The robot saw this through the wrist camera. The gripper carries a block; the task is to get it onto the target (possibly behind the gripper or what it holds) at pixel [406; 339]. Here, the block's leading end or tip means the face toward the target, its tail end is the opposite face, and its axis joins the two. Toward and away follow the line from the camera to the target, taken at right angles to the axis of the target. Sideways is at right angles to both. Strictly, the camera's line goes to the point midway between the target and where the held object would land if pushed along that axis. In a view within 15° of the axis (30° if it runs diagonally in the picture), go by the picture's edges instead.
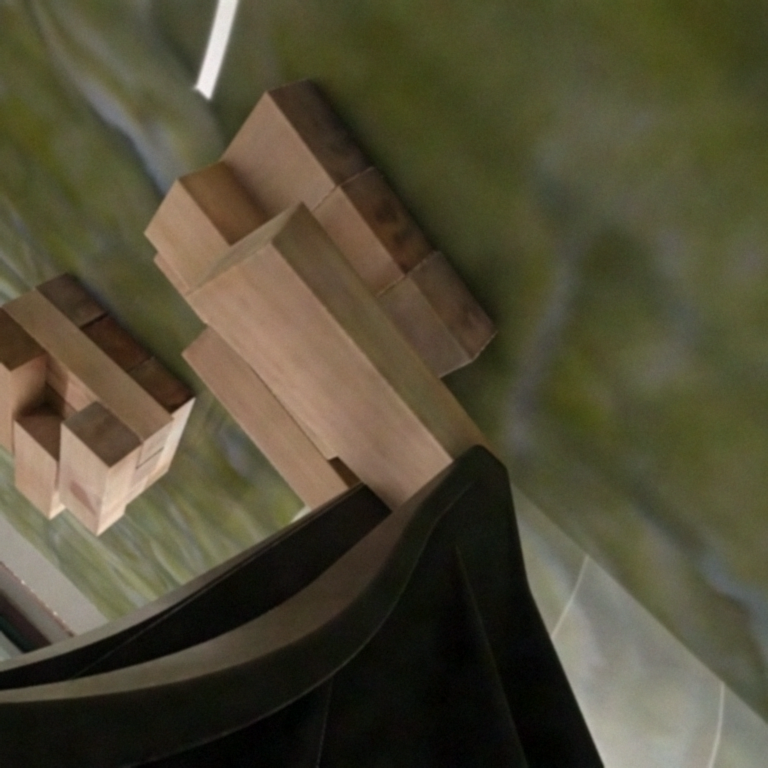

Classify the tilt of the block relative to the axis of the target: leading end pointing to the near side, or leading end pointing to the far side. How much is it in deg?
6° to the far side

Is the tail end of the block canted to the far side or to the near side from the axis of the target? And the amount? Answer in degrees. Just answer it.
6° to the near side

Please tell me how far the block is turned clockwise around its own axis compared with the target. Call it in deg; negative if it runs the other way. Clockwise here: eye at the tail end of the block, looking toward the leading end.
10

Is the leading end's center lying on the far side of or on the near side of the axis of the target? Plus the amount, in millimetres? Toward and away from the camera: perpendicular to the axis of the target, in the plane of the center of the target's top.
2 mm to the near side

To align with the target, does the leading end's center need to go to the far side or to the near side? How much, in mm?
2 mm to the far side

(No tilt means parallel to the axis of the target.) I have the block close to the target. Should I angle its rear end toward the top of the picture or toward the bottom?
Top

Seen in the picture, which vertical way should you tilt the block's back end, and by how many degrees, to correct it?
Up, 17°

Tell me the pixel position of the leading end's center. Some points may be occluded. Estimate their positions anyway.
x=372, y=366

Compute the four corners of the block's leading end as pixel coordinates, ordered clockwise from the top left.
x=217, y=254, x=302, y=198, x=504, y=461, x=421, y=481

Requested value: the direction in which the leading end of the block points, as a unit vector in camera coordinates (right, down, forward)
[0.25, -0.67, 0.70]

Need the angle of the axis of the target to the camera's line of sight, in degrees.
43

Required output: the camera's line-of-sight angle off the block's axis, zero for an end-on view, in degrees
44

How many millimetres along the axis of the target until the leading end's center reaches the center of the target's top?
16 mm

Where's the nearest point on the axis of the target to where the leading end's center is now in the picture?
x=371, y=373

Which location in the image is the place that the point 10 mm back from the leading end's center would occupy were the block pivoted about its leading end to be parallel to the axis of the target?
x=346, y=390

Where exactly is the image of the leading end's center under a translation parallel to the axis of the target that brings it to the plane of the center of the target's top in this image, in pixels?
x=408, y=331
